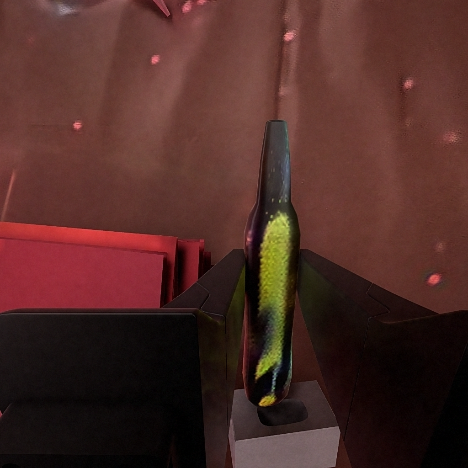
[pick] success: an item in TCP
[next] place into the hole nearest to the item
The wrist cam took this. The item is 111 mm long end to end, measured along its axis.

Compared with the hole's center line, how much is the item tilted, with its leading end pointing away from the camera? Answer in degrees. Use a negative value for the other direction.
3
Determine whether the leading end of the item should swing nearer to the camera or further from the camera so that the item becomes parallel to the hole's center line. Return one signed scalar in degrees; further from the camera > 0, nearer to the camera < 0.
-3
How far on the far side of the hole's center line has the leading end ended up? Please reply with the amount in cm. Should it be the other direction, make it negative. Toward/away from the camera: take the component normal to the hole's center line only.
0.0
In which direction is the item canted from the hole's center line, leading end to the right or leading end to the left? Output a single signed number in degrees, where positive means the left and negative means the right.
0
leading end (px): (265, 402)
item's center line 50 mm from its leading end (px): (270, 300)
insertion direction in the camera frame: [0.00, 0.95, 0.32]
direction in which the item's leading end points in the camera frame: [0.01, 0.93, 0.36]
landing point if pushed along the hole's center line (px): (265, 408)
